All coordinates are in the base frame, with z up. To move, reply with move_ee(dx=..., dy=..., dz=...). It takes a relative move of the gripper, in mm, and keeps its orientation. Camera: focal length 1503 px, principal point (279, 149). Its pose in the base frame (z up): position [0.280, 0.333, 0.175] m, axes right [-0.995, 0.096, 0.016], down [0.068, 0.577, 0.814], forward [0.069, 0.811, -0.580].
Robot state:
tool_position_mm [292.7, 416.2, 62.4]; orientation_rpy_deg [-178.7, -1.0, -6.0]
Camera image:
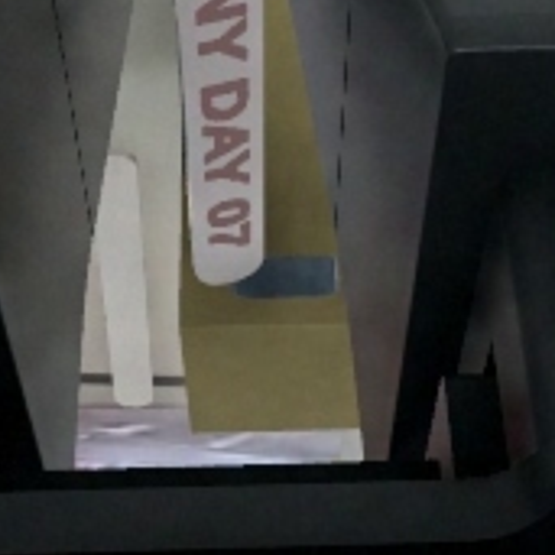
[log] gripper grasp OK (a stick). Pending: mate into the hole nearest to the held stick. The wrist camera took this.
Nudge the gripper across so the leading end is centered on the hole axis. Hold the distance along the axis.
move_ee(dx=-7.9, dy=0.8, dz=-0.1)

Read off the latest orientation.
[-178.7, -1.0, -6.0]
